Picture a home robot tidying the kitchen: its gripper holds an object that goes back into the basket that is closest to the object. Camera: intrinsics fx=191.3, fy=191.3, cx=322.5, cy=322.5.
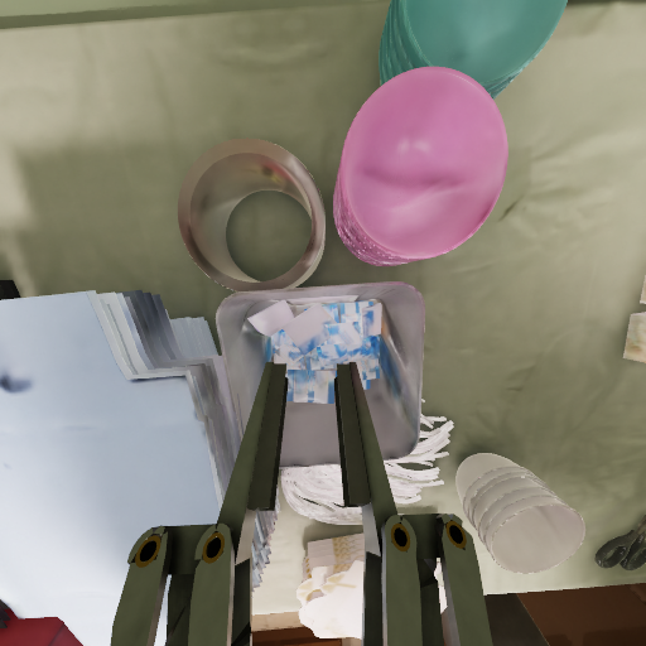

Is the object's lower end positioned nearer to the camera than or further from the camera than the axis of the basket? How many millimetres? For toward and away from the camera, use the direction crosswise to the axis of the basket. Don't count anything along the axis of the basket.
nearer, 3.0 mm

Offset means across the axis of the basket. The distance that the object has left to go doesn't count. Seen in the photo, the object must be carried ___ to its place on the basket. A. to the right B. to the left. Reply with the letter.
A

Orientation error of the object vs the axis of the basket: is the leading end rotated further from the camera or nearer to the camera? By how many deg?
further, 7 degrees

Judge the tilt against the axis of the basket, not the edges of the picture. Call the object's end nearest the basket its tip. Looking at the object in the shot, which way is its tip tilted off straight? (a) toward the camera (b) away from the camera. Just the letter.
b

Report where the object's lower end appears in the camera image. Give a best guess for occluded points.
(311,385)

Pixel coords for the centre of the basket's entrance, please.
(326,385)

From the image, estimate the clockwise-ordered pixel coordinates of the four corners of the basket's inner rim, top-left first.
(214,298), (423,282), (416,456), (247,469)

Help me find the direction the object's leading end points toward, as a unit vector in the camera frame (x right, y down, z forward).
[-0.01, -0.10, 1.00]

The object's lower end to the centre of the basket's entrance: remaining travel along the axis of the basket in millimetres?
4.2 mm

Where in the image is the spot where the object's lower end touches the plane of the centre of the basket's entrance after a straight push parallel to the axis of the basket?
(311,382)
